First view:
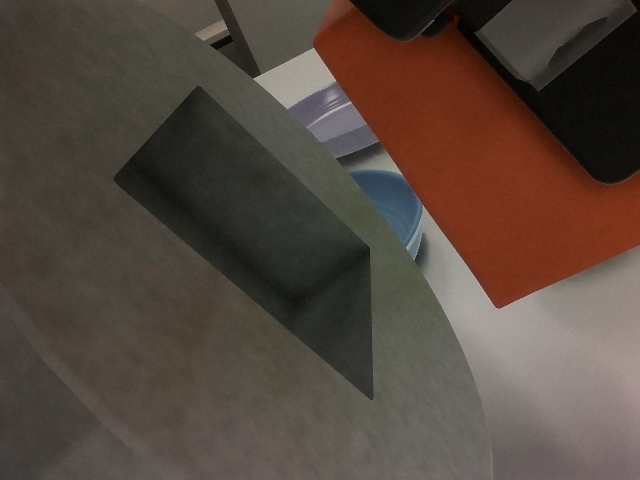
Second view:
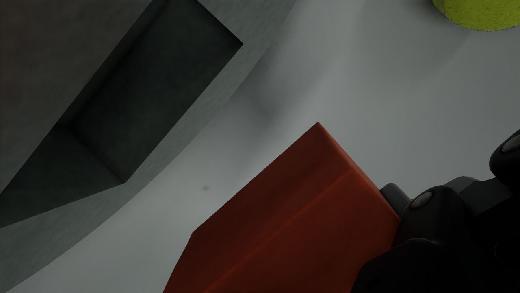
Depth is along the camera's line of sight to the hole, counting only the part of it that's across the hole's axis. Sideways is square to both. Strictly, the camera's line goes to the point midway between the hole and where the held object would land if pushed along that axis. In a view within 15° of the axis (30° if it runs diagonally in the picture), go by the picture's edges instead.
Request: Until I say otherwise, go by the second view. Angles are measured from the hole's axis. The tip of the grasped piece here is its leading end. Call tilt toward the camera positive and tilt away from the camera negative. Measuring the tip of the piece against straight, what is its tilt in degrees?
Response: +10°

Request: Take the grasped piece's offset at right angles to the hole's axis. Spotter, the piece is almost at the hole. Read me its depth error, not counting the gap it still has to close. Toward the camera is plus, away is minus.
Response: -4.3 mm

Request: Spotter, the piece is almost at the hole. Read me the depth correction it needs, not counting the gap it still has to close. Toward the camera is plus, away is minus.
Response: +4.3 mm

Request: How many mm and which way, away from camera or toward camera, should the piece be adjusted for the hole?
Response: 4.3 mm toward the camera.

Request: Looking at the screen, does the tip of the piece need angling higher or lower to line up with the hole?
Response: Lower

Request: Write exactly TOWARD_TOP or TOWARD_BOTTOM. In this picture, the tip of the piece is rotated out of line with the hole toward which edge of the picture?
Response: TOWARD_TOP
